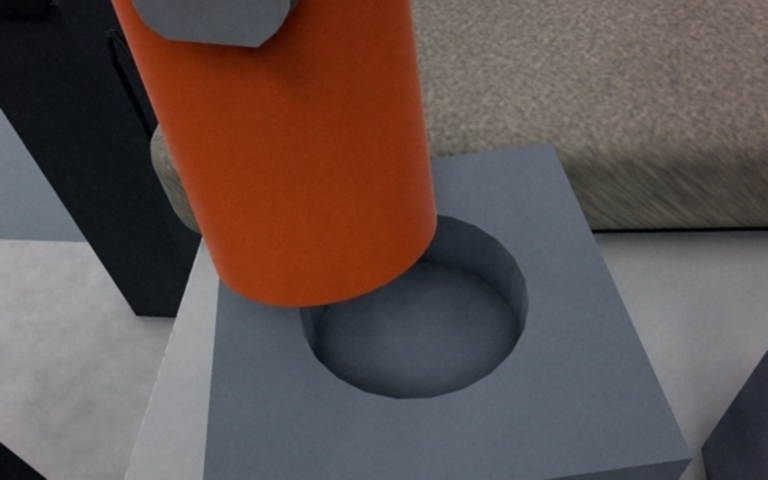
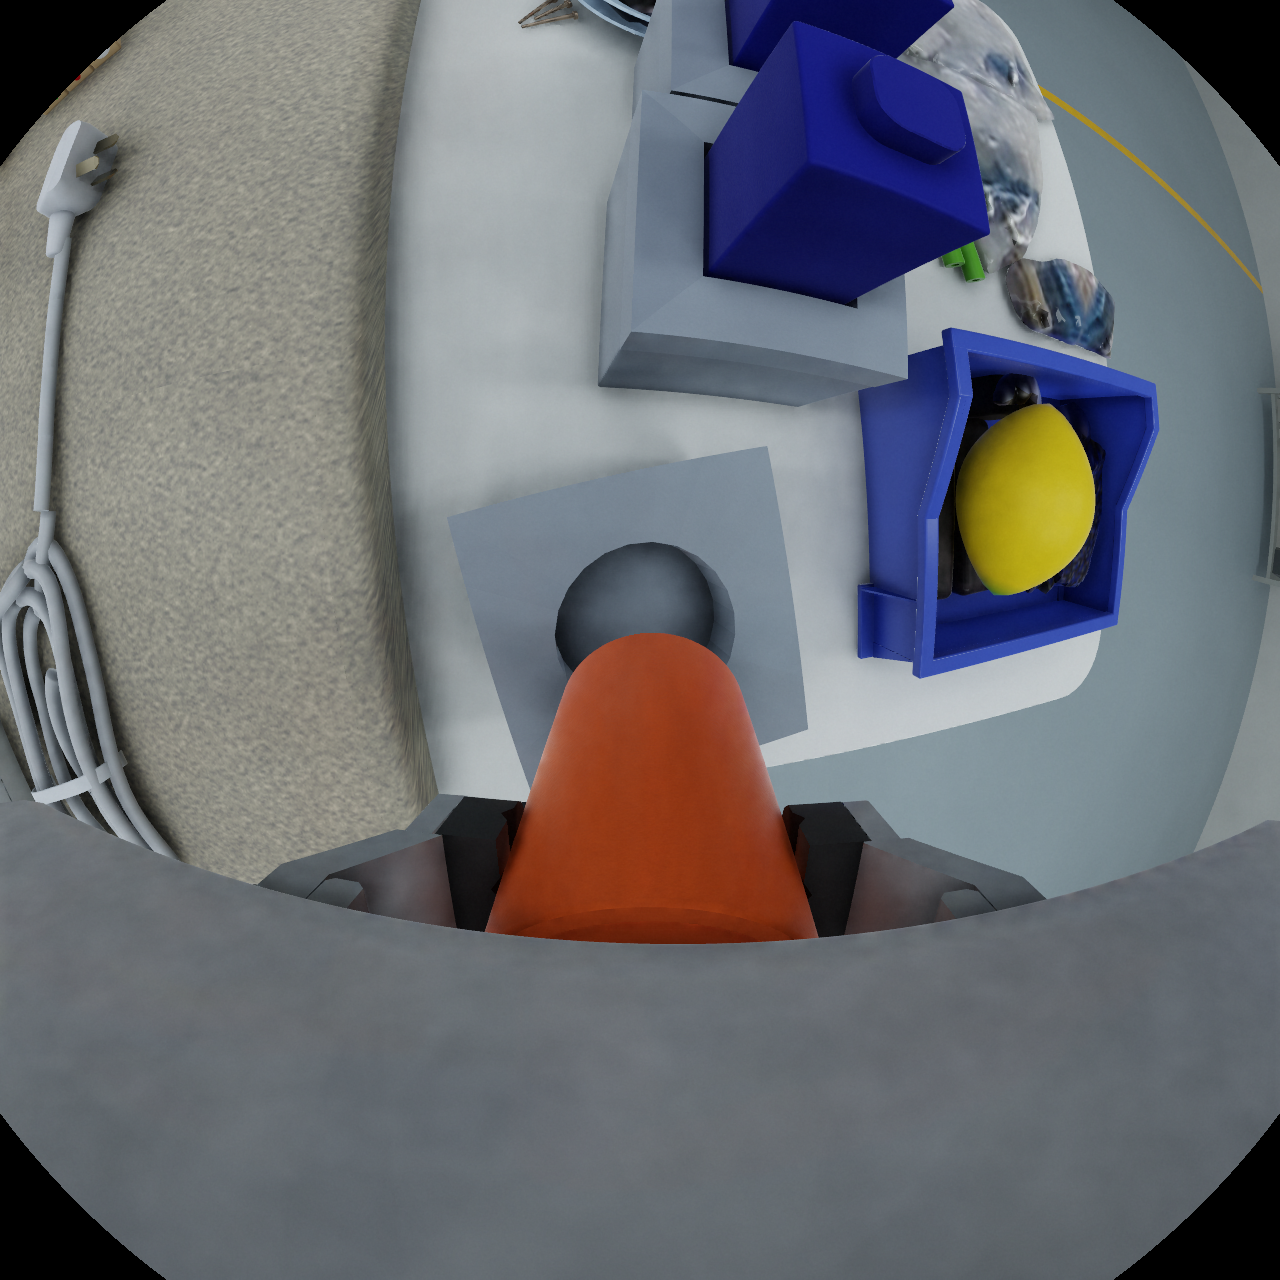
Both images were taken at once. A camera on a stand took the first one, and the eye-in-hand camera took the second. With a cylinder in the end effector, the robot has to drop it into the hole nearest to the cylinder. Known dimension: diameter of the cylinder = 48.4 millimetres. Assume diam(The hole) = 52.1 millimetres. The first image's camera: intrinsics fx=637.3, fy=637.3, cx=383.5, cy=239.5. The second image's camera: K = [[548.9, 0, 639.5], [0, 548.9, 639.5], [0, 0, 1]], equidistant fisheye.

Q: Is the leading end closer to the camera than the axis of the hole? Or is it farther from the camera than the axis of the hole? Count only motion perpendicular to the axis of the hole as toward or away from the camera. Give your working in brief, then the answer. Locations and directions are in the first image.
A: The first image: leading end at (325, 233), hole at (412, 295)
The second image: leading end at (652, 718), hole at (648, 634)
Let g be the gap along the axis, d the offset away from the first image's camera, and s the offset to the right in the first image
s ≈ -16.9 mm
In the first image it looks 14.9 mm out along the axis: 0.6 g + 0.8 d + 0.08 s = 14.9
In the second image it looks -13.1 mm across the axis (right is positive): -0.91 d + 0.41 s = -13.1
Solving: g = 18.0 mm, d = 6.8 mm
=> farther

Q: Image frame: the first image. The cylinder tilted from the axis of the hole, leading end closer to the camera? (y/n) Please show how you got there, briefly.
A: Leading end at (325, 233)
30 mm back along its center line: (293, 104)
If it were straight, that would be at (299, 122)
The difference has a component of 21.8 px farther from the camera
At about 3.25 px/mm, that's 21.8 / 3.25 = 6.7 mm
Its back end leans asin(6.7 / 30) = 13° that way, so its leading end points closer to the camera
=> yes

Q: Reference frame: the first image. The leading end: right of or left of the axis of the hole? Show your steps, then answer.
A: Leading end at (325, 233), hole at (412, 295)
Gap along the axis ≈ 18.2 mm
Pushed straight in, it lands at (337, 284)
Its miss has a component of 72.1 px left
Scale that way ≈ 4.27 px/mm
Offset = 72.1 / 4.27 = 16.9 mm
=> left

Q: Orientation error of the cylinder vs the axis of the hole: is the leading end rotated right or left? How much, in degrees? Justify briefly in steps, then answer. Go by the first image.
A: Leading end at (325, 233)
30 mm back along its center line: (293, 104)
If it were straight, that would be at (299, 122)
The difference has a component of 5.6 px left
At about 5.42 px/mm, that's 5.6 / 5.42 = 1.0 mm
Its back end leans asin(1.0 / 30) = 2° that way, so its leading end points right
=> 2 degrees right
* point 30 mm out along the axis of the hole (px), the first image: (403, 203)
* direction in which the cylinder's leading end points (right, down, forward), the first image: [0.15, 0.80, 0.58]
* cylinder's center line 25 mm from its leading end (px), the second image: (652, 771)
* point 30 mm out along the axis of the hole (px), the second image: (674, 666)
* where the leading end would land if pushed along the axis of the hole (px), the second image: (639, 695)
